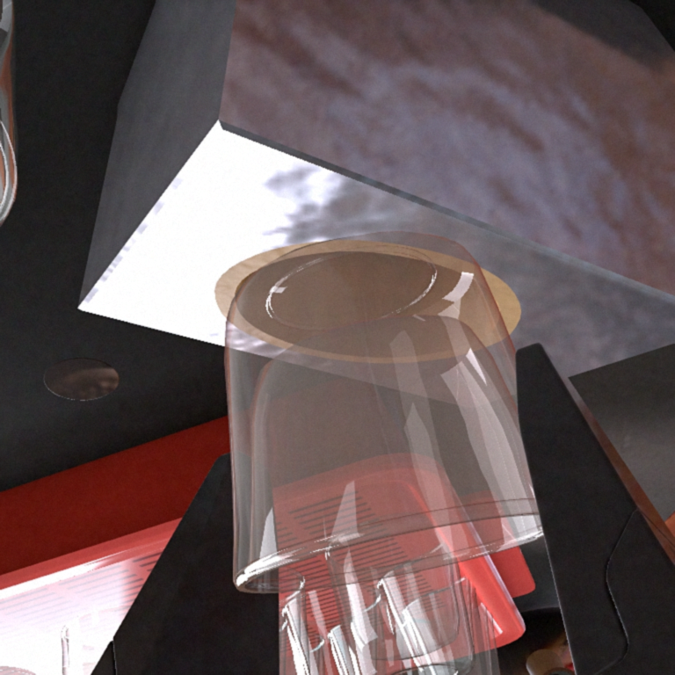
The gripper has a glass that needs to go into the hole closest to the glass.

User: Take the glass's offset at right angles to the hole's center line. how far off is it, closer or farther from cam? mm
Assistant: closer, 25.0 mm
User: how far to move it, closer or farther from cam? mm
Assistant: farther, 25.0 mm
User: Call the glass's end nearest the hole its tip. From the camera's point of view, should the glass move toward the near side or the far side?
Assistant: Toward the far side.
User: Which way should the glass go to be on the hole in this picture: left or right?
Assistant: right
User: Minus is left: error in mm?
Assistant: -2.6 mm
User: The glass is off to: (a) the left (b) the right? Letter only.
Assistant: a
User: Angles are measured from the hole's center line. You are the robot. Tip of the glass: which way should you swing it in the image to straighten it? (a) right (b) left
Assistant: a
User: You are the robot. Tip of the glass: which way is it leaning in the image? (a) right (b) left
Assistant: b
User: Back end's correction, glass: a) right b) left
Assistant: b
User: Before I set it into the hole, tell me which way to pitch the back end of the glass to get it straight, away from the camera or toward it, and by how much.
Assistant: Away from the camera by 2°
